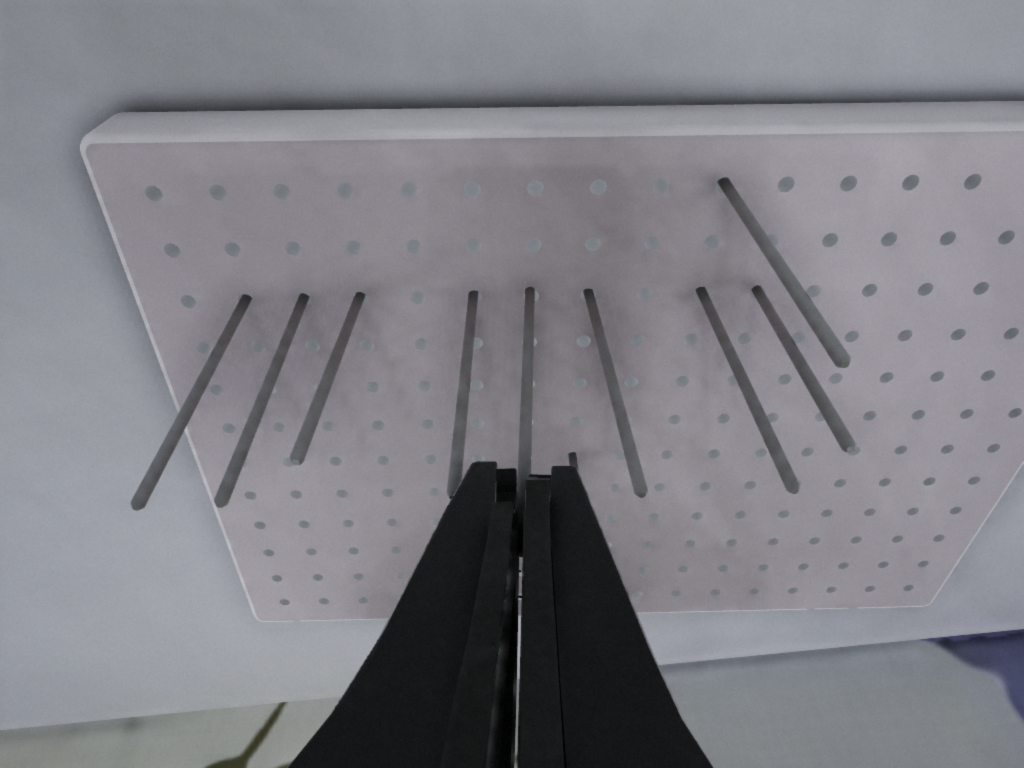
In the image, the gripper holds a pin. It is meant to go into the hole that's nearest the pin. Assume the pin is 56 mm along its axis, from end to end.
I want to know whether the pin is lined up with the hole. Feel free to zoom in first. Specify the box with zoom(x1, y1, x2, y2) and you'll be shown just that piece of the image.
zoom(450, 220, 630, 400)
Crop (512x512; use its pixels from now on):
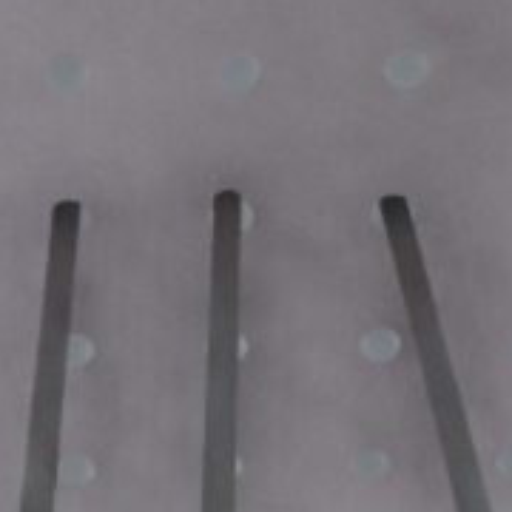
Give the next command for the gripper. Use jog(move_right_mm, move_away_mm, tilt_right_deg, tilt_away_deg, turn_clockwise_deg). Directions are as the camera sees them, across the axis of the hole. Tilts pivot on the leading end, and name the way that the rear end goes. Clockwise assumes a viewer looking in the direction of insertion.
jog(0.1, 1.6, 3, -1, 0)
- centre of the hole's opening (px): [231, 215]
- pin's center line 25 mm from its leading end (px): [219, 456]
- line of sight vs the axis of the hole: 30.9°
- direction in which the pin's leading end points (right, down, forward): [0.04, -0.63, 0.77]
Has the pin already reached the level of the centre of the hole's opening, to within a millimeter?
yes
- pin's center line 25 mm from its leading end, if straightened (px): [248, 447]
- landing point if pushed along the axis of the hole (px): [227, 193]
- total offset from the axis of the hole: 1.6 mm
